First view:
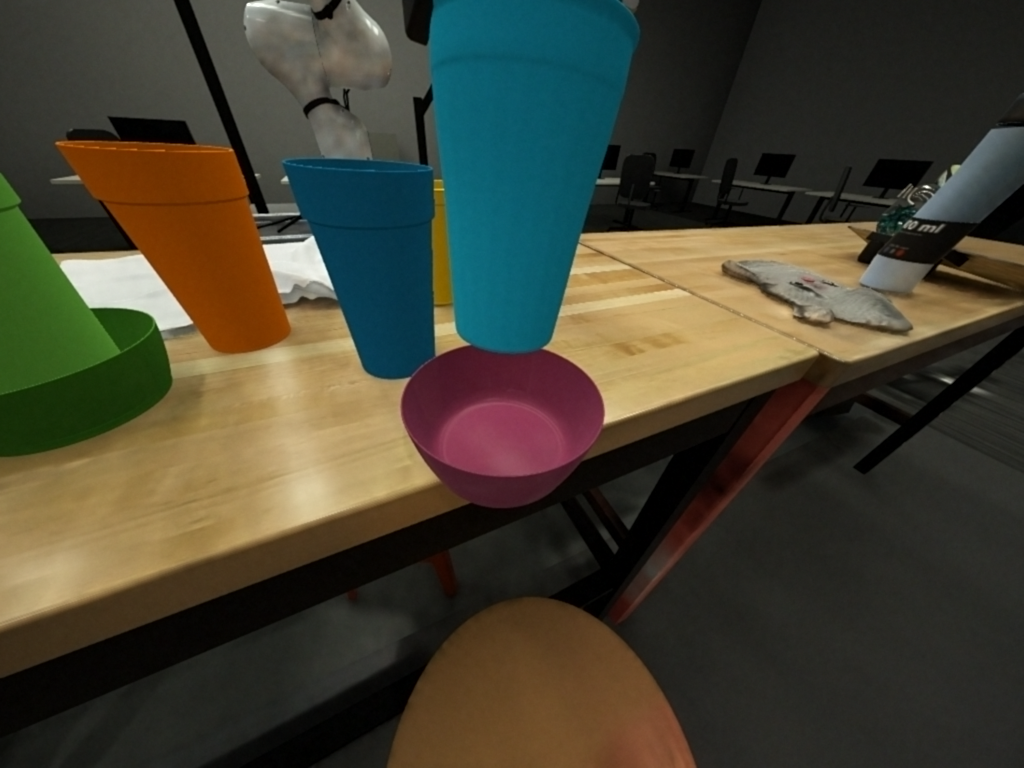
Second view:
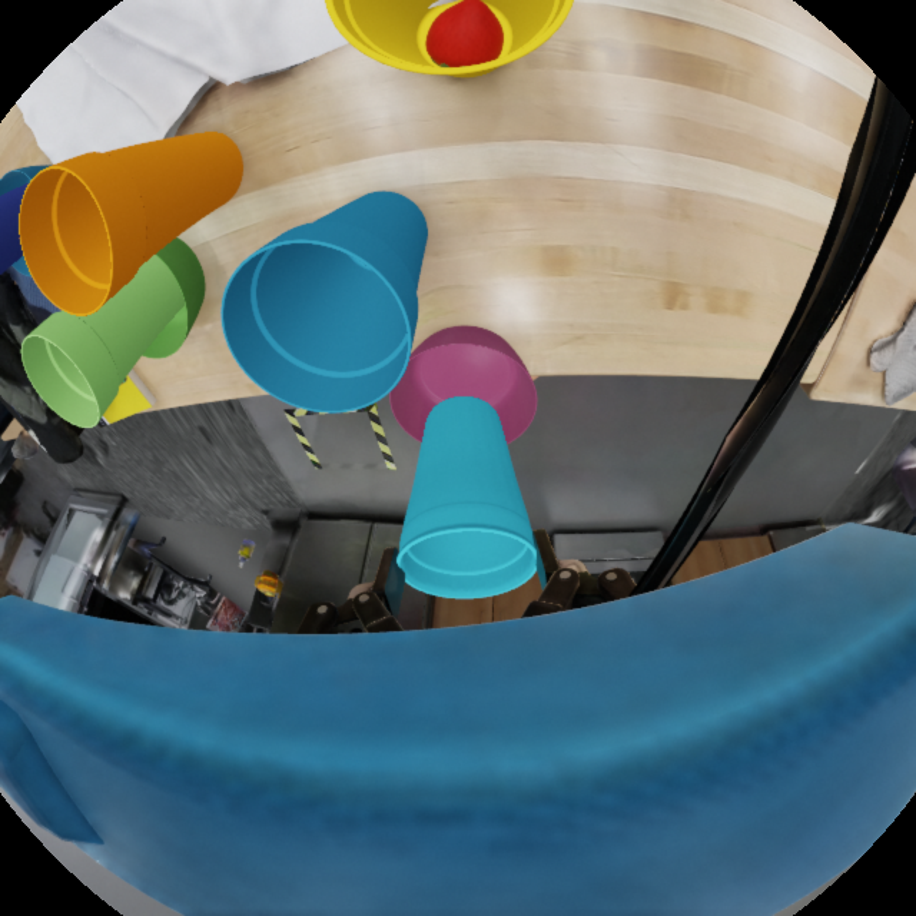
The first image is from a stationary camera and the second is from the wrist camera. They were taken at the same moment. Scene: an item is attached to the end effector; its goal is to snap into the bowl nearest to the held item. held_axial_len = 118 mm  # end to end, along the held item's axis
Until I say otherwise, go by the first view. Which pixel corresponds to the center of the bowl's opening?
(504, 392)
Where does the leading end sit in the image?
(504, 333)
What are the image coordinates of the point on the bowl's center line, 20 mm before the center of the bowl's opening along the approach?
(506, 365)
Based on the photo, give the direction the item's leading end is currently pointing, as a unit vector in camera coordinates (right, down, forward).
[-0.10, 0.84, 0.53]
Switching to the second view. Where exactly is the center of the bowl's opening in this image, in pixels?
(462, 405)
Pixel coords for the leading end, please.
(463, 424)
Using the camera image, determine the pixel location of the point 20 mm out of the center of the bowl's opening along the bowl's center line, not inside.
(461, 422)
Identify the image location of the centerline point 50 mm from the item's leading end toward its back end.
(464, 475)
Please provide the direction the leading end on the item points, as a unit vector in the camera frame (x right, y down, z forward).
[-0.01, -0.70, 0.71]
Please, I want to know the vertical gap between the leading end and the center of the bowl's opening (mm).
33.7 mm
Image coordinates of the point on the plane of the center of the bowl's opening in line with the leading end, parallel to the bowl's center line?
(465, 394)
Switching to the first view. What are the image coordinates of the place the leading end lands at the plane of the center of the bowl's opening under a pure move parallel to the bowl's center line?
(501, 381)
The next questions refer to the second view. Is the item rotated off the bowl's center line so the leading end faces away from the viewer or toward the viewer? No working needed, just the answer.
Away
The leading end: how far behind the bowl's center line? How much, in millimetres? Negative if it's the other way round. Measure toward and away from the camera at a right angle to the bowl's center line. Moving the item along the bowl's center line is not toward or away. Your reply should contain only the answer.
-11.5
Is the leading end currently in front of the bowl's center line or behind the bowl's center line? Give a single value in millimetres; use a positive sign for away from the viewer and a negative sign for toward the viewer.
-11.5
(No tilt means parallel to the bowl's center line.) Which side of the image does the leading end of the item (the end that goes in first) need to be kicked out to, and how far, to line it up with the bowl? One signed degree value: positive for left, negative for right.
-4°
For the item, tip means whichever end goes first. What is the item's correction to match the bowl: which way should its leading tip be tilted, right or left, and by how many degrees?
Right, 4 degrees
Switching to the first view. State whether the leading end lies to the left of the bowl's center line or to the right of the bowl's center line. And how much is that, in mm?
Left, 2.0 mm
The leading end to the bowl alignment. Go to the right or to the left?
Right
